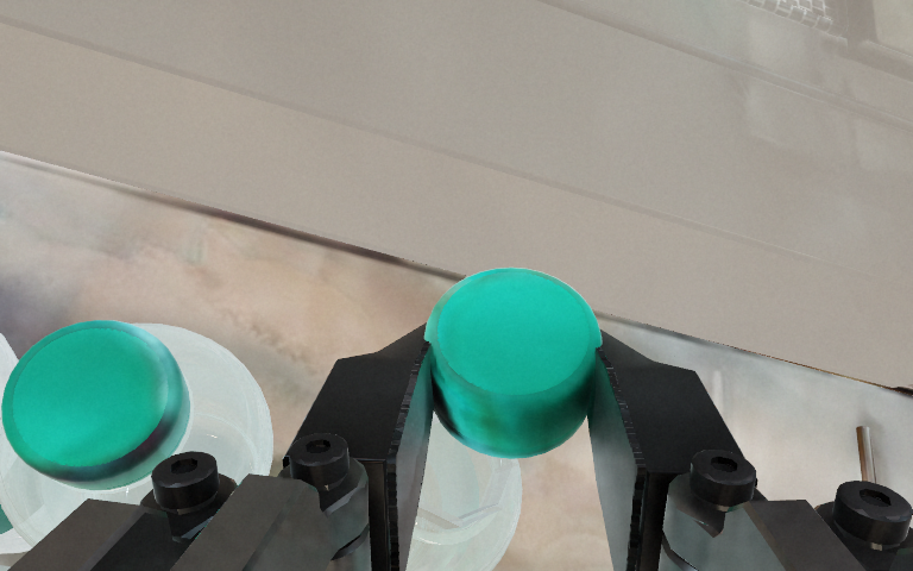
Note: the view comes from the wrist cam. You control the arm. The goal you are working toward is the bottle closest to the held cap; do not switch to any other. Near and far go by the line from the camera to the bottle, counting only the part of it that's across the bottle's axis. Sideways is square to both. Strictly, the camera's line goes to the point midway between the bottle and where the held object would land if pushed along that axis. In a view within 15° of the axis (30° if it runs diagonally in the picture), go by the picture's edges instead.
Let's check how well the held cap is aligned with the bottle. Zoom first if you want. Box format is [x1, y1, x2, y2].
[360, 201, 730, 571]
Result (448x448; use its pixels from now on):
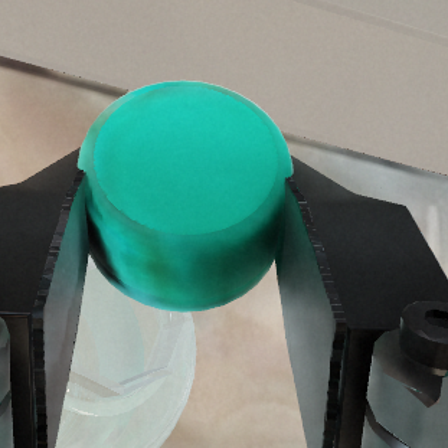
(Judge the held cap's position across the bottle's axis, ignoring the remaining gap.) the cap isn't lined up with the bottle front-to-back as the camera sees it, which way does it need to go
forward, toward the camera
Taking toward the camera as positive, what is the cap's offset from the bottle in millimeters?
-9 mm
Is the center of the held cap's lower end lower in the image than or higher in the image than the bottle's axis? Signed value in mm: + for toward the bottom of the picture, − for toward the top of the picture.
-8
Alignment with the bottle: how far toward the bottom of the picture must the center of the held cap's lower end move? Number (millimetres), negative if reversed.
+8
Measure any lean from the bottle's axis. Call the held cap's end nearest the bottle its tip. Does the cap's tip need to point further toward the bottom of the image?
No
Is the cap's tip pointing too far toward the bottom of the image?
Yes
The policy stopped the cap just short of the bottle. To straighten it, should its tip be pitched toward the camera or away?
Its tip should be pitched toward the camera.
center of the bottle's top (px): (123, 316)
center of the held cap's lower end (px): (181, 221)
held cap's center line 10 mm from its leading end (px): (183, 186)
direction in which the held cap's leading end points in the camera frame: [0.03, 0.64, 0.77]
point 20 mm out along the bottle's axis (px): (159, 299)
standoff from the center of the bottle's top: 20 mm
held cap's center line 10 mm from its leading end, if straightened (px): (204, 206)
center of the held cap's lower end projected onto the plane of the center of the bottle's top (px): (143, 247)
